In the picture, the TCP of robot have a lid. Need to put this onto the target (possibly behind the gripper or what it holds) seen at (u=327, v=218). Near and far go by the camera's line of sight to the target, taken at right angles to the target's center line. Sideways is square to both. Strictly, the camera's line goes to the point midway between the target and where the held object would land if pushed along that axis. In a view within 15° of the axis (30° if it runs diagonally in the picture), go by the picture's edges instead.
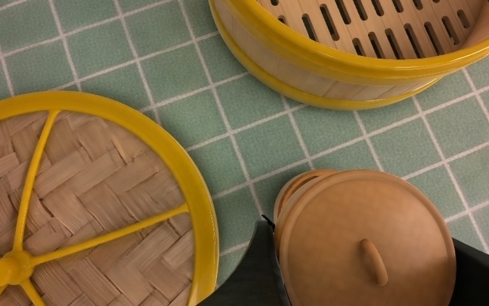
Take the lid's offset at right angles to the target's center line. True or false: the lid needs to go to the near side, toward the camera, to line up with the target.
False
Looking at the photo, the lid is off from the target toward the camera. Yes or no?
Yes
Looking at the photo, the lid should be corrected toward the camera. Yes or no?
No
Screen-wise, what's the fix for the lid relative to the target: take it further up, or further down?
Take it further up on the screen.
